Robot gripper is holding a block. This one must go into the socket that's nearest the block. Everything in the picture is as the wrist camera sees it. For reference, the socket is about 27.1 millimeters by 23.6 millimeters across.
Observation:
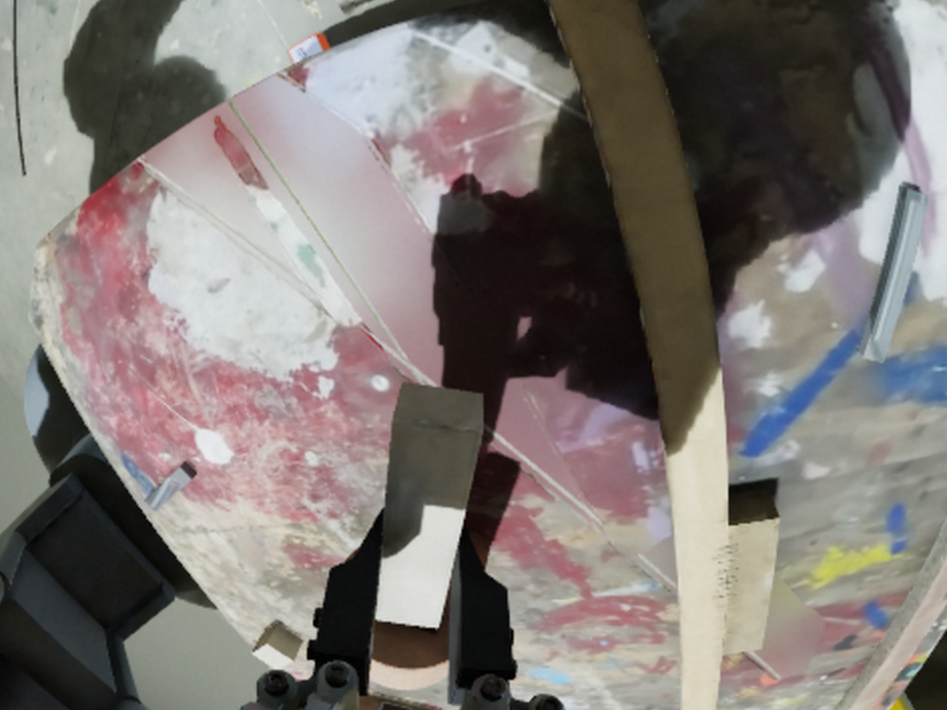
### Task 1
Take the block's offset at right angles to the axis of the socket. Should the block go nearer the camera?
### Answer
No
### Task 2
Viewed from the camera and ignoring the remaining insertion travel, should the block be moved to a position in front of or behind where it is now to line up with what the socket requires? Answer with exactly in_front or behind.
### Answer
behind
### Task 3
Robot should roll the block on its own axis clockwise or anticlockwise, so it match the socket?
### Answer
clockwise
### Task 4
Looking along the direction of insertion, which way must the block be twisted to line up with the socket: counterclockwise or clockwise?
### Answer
clockwise
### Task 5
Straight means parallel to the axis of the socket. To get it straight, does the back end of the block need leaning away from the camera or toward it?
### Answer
Toward the camera
